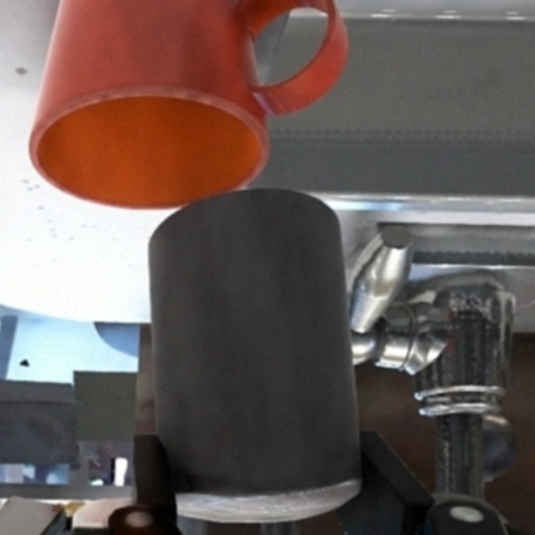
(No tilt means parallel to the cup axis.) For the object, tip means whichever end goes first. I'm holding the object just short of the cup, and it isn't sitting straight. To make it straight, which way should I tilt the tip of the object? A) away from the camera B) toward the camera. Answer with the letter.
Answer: B
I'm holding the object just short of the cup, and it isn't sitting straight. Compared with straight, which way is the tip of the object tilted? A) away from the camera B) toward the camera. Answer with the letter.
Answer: A
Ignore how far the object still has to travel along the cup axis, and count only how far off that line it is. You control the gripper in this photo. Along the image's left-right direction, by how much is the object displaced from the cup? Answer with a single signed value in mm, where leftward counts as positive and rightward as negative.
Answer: -22.4 mm
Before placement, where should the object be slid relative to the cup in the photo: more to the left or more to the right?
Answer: It should be slid more to the left.
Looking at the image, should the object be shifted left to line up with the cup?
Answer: Yes
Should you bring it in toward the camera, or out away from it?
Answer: Out away from it
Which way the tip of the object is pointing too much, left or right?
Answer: It points too much to the left.
